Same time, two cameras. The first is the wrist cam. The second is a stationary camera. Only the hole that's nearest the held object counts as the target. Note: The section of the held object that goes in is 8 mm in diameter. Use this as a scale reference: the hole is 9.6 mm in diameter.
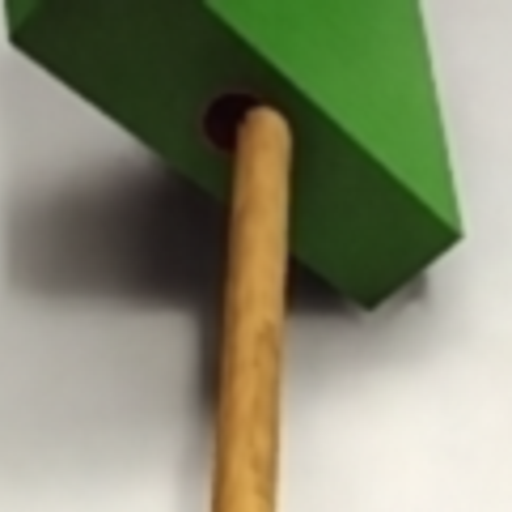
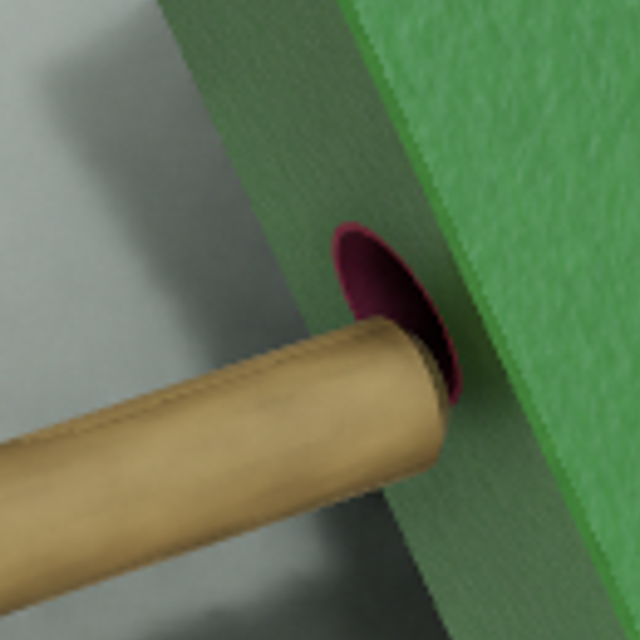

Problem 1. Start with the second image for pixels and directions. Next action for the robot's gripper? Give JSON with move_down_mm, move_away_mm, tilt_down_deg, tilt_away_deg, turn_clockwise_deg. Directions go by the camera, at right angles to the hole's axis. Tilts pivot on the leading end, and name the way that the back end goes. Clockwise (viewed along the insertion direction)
{"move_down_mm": -3.6, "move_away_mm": 1.5, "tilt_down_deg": 12, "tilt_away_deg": 5, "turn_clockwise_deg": 0}
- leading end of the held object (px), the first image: (263, 131)
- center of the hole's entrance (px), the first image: (236, 123)
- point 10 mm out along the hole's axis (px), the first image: (244, 180)
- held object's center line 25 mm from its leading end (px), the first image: (257, 250)
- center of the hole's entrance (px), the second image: (396, 315)
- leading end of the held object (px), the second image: (420, 387)
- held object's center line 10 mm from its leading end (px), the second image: (243, 447)
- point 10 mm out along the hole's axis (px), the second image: (233, 416)
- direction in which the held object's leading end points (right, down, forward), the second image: [0.86, -0.29, 0.43]
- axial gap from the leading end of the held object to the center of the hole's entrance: 0.15 cm
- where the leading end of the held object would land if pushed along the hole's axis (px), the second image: (444, 372)
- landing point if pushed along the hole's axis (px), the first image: (262, 122)
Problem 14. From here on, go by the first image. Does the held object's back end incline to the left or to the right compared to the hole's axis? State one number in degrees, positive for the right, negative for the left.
-8
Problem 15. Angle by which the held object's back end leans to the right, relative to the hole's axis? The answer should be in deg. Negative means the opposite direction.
-8
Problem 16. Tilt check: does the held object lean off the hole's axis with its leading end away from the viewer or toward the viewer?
away
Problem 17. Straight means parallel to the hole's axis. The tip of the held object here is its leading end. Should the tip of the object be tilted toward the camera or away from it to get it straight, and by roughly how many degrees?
Toward the camera, 11°
